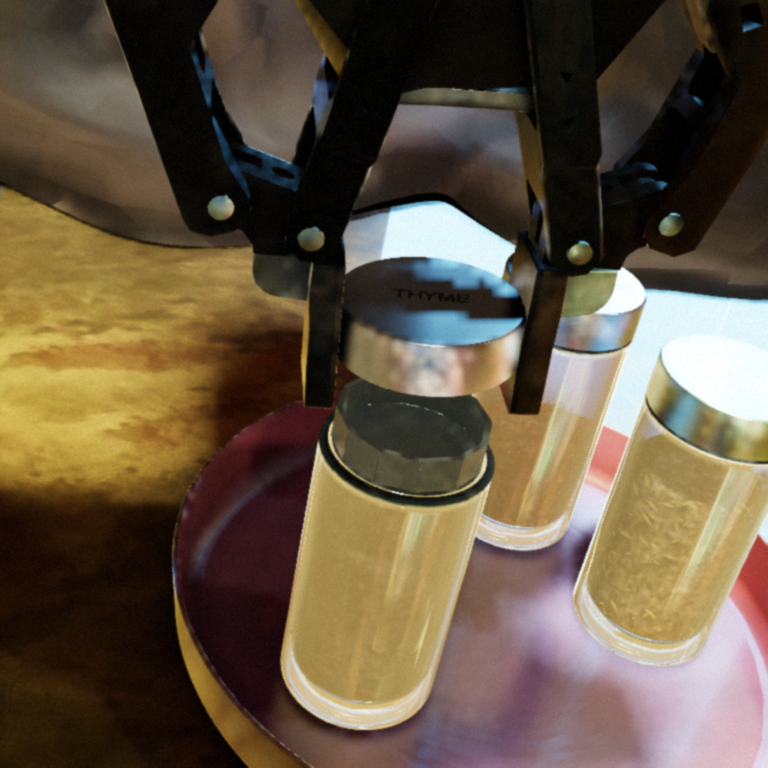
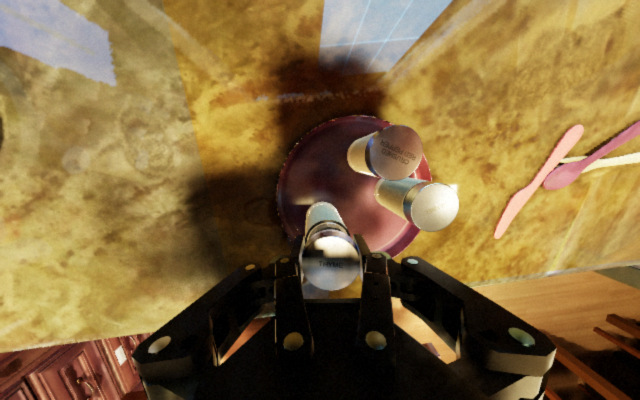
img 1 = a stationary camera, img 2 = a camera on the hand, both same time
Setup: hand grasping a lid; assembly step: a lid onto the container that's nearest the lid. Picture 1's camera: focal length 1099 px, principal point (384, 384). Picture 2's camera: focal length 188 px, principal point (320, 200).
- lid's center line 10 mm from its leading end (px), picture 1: (430, 307)
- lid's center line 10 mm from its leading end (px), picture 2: (330, 262)
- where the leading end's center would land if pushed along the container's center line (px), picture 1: (411, 409)
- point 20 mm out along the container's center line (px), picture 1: (431, 341)
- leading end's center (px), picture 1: (425, 346)
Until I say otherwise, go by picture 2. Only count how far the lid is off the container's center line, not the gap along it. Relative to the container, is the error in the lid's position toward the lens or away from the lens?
Toward the lens
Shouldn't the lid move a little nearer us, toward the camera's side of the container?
No
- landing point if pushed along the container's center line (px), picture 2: (328, 245)
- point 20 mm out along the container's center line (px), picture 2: (331, 258)
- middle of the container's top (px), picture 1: (414, 413)
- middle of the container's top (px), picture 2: (329, 247)
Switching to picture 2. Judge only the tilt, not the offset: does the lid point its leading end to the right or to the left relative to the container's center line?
right
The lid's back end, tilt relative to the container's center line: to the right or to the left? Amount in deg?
left, 5 degrees
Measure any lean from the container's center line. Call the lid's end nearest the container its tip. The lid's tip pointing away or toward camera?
away
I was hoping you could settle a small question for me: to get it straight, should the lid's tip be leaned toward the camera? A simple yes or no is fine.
Yes
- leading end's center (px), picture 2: (330, 255)
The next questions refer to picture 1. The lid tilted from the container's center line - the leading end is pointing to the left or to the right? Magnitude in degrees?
right, 5 degrees
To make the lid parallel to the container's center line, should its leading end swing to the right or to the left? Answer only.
left
